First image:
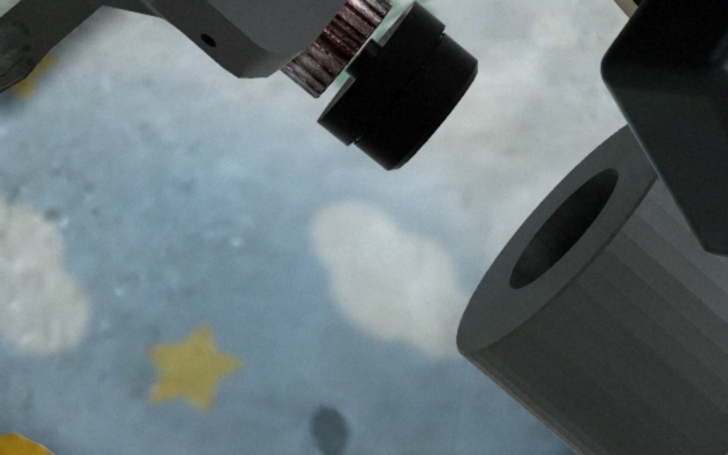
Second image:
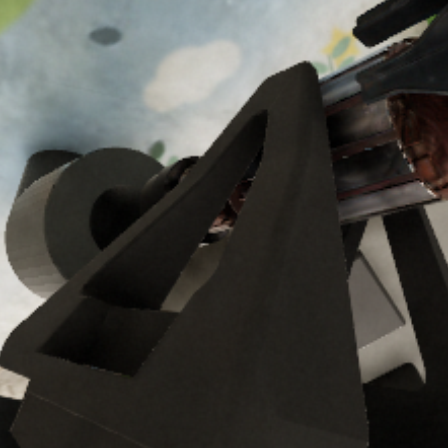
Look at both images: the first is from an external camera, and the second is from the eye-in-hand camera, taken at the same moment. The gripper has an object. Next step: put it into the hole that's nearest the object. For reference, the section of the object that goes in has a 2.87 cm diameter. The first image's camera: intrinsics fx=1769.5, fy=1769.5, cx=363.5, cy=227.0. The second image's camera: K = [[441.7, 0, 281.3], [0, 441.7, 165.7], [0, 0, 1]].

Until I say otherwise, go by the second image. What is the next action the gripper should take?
Tilt the object's back end 3° toward the bottom of the picture, pivoting on its leading end. Then push it straight in.
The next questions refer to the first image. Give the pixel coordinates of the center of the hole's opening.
(563, 228)
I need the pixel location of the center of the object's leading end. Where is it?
(437, 119)
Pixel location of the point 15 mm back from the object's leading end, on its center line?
(374, 68)
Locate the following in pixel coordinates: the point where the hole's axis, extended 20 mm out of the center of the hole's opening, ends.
(484, 158)
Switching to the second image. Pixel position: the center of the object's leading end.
(172, 209)
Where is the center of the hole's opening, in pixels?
(127, 222)
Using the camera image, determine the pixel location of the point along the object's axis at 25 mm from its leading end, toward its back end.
(218, 193)
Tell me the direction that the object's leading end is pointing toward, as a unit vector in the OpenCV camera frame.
[-0.73, 0.27, 0.63]
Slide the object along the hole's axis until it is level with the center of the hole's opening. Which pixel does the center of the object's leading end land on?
(126, 222)
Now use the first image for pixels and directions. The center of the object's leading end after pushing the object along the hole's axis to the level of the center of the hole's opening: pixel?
(562, 229)
